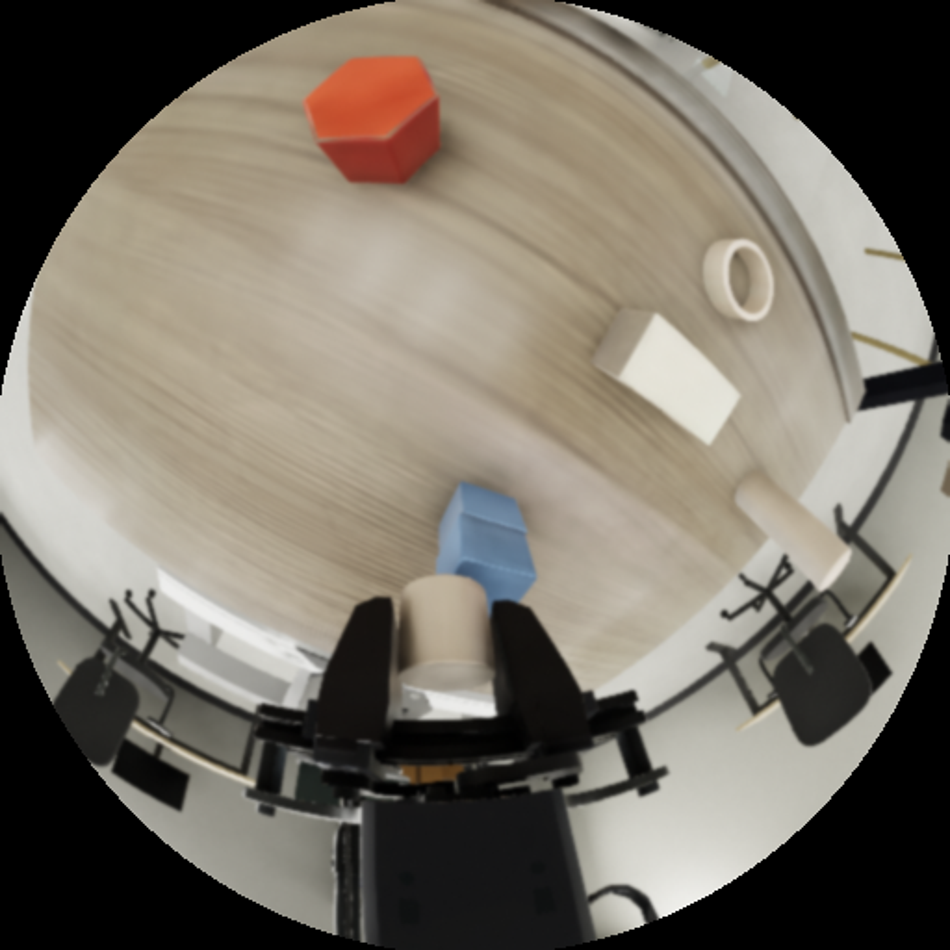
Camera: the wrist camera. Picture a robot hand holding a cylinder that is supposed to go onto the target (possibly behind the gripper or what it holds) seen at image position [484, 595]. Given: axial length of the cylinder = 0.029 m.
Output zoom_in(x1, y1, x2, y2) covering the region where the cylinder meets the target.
zoom_in(290, 440, 600, 750)
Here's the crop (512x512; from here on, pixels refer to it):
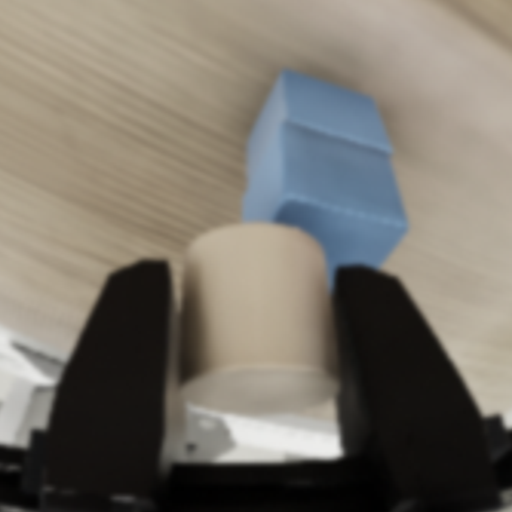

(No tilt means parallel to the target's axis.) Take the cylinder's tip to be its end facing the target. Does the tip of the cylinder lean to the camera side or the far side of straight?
It leans to the camera side, by 8°.

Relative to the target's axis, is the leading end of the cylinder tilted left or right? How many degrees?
1 deg left

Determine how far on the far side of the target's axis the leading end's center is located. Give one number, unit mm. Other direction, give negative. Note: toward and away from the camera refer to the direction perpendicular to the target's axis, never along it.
-6.1
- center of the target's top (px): (322, 257)
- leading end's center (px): (254, 260)
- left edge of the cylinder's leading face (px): (184, 263)
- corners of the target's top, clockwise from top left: (284, 197), (413, 229), (353, 304), (236, 281)
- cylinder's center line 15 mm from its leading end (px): (257, 325)
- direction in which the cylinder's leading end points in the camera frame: [-0.09, -0.60, 0.79]
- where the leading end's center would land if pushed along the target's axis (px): (254, 243)
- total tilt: 8 deg
